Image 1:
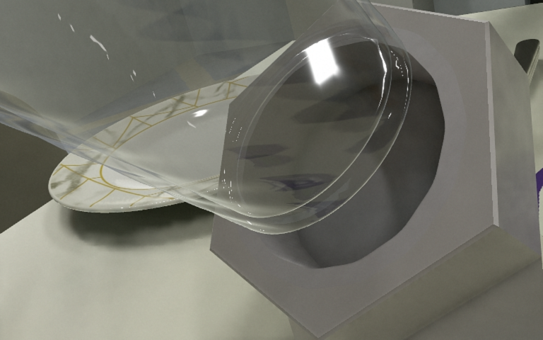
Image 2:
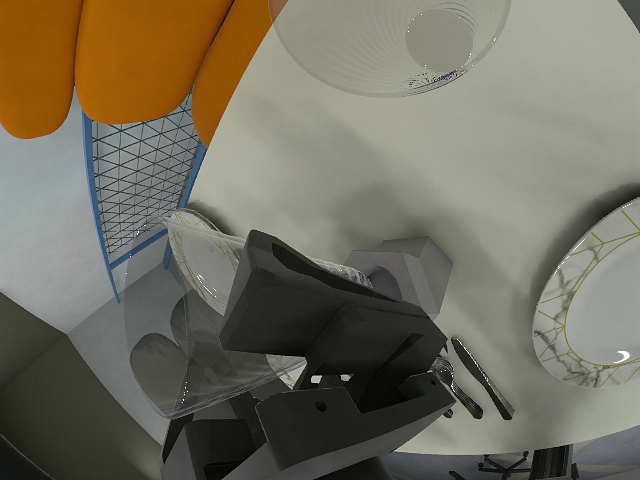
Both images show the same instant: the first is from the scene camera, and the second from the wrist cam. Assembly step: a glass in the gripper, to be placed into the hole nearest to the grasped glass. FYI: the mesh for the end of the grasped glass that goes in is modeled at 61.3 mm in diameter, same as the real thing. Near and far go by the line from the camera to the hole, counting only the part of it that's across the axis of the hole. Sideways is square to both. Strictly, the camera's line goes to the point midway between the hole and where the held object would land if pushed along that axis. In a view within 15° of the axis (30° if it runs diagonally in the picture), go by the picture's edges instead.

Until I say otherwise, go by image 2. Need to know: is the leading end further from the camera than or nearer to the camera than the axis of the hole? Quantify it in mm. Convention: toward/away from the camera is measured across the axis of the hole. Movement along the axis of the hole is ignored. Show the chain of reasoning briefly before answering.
Image 2: leading end at (343, 303), hole at (366, 304)
Image 1: leading end at (310, 126), hole at (329, 149)
Let g be the gap along the axis, d the offset away from image 2's camera, and s the offset downward in image 2
s ≈ 1.0 mm
In image 2 it looks 17.7 mm out along the axis: 0.6 g + 0.8 d = 17.7
In image 1 it looks 6.9 mm out along the axis: 0.66 g - 0.74 d + 0.13 s = 6.9
Solving: g = 19.0 mm, d = 7.8 mm
So: 7.8 mm further

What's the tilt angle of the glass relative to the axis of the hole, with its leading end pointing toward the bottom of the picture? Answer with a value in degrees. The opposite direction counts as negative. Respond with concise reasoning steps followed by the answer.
Leading end at (343, 303)
50 mm back along its center line: (302, 308)
If it were straight, that would be at (293, 297)
The difference has a component of 9.3 px toward the bottom of the picture
At about 1.53 px/mm, that's 9.3 / 1.53 = 6.1 mm
Its back end leans asin(6.1 / 50) = 7° that way, so its leading end points toward the top of the picture
So: -7

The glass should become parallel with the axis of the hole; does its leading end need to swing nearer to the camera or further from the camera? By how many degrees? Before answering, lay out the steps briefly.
If it were straight, the glass would be seen about 41° from end-on
It's seen about 32° from end-on
Its back end leans 41 - 32 = 9° nearer to the camera, so its leading end points further from the camera
So: 9° nearer
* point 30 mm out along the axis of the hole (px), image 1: (258, 106)
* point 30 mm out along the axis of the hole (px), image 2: (342, 301)
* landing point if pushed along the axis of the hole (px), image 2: (358, 304)
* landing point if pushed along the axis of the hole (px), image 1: (352, 153)

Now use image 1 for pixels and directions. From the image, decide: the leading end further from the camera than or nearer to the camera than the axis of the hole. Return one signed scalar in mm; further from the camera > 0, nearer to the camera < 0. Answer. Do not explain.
-7.6
